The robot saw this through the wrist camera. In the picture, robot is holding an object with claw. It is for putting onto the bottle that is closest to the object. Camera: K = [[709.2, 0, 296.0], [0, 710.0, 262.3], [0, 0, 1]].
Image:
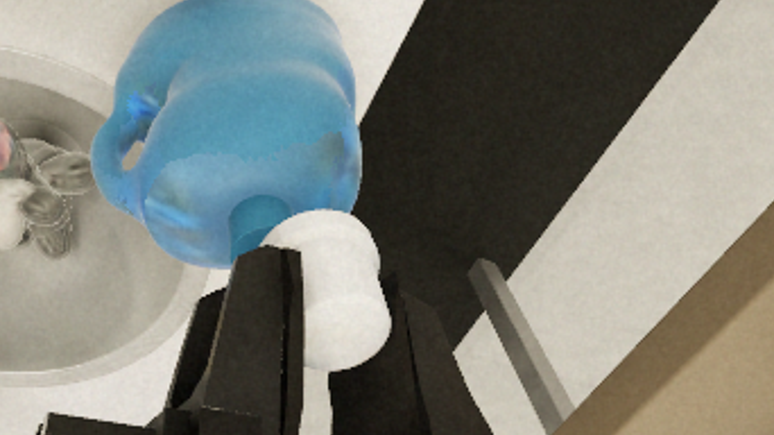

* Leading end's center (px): (314, 257)
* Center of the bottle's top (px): (266, 256)
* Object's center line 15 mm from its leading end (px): (330, 306)
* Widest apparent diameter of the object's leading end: 121 px
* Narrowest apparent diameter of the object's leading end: 90 px
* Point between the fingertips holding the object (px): (316, 277)
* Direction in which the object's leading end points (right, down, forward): [-0.19, -0.63, 0.75]
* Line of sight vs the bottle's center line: 38°
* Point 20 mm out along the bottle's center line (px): (275, 320)
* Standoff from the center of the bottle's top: 2 mm
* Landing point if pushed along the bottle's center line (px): (312, 251)
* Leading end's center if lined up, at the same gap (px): (267, 263)
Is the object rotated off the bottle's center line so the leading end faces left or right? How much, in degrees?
4° left
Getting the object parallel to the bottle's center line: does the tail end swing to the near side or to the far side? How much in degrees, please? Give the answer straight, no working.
2° to the near side
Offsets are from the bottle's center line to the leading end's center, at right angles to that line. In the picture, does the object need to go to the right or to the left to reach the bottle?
It needs to go to the left.
